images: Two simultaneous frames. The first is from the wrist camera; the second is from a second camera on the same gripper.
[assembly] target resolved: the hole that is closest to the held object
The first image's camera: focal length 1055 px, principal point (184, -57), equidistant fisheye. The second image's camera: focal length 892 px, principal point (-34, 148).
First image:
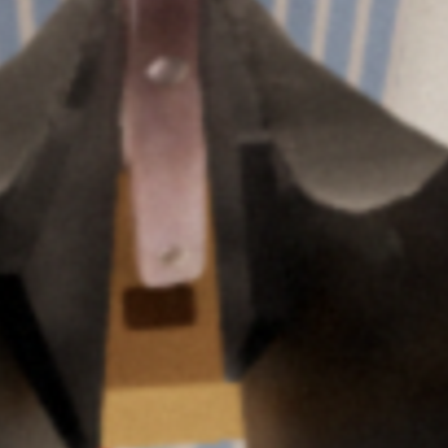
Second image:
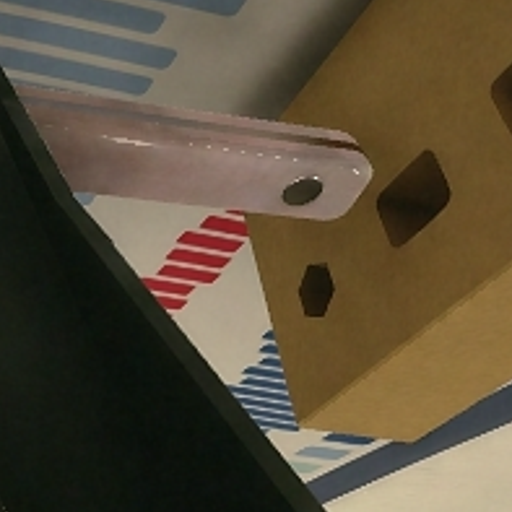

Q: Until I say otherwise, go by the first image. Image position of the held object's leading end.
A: (169, 273)
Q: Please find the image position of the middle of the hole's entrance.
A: (159, 307)
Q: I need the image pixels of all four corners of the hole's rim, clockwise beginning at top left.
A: (120, 288), (193, 283), (199, 326), (124, 331)
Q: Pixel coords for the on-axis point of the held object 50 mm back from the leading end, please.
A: (162, 85)
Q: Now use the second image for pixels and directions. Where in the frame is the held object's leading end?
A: (358, 179)
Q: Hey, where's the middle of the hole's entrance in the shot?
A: (411, 199)
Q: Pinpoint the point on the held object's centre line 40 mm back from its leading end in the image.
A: (104, 147)
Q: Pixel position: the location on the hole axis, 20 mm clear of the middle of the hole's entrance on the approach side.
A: (293, 176)
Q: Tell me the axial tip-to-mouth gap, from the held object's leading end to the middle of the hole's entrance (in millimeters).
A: 10.4 mm
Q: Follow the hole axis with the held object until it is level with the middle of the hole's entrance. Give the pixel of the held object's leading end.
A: (419, 191)
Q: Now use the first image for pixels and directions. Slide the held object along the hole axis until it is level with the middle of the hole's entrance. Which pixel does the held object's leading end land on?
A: (169, 305)
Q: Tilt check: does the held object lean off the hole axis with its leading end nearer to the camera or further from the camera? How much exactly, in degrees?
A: Further, 3.9 deg
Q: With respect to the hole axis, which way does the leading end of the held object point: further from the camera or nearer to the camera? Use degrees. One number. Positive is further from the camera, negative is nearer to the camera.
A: +3.9
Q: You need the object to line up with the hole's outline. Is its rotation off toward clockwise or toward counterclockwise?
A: It's off toward counterclockwise.
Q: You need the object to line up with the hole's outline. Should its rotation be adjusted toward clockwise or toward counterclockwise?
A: It should be adjusted toward clockwise.
